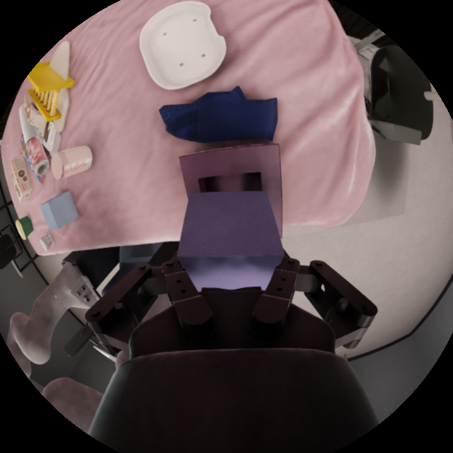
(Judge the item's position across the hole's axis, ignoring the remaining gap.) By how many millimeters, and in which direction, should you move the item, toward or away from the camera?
5 mm toward the camera

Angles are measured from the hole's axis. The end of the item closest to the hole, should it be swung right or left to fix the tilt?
It should be swung right.

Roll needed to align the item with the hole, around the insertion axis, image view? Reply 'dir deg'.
ccw 8

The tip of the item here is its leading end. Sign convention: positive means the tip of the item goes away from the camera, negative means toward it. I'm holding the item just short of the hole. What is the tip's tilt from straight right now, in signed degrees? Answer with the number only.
-15

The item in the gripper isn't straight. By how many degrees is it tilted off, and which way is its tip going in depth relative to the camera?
15°, tip toward the camera

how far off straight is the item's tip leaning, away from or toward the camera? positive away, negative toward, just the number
-15°
